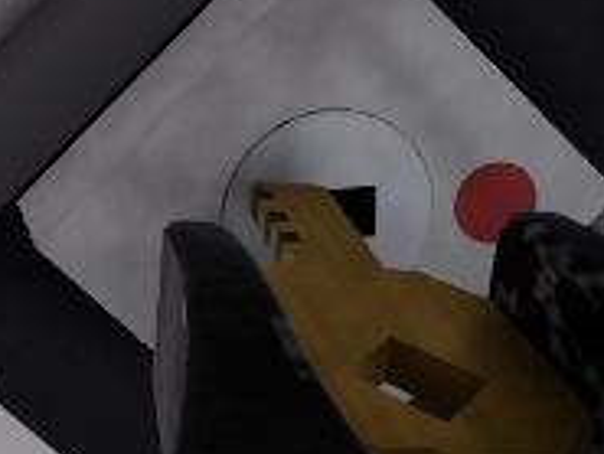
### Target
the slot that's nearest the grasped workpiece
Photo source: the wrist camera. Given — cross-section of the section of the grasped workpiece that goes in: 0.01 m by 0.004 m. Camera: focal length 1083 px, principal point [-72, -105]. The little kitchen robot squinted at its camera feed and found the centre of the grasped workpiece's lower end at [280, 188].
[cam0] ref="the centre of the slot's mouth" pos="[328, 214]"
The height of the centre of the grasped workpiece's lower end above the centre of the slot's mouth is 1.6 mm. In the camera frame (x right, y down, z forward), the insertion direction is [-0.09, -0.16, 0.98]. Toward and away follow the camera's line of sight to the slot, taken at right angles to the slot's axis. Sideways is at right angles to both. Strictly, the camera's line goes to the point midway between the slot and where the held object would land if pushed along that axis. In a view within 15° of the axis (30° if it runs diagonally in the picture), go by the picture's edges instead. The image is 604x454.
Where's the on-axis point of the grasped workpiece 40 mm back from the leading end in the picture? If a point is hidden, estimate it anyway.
[397, 374]
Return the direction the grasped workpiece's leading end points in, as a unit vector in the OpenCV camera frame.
[0.04, -0.18, 0.98]
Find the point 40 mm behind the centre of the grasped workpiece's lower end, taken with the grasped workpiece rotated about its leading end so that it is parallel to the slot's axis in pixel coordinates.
[450, 364]
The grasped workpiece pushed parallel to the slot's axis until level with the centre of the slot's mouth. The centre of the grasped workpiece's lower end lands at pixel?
[275, 183]
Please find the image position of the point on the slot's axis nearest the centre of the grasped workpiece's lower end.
[333, 220]
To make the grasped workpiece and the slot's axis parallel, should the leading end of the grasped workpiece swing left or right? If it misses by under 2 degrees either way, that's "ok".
Left
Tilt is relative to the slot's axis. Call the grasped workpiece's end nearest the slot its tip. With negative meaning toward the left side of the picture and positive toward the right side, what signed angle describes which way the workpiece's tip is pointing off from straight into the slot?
+6.2°
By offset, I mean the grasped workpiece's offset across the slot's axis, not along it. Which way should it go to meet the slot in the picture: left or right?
Right
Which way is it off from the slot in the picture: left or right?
Left
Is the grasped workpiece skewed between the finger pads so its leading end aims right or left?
Right
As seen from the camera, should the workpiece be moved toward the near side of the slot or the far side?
far
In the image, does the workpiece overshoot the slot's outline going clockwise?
Yes.
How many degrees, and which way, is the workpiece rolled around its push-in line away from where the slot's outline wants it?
4.6° clockwise.
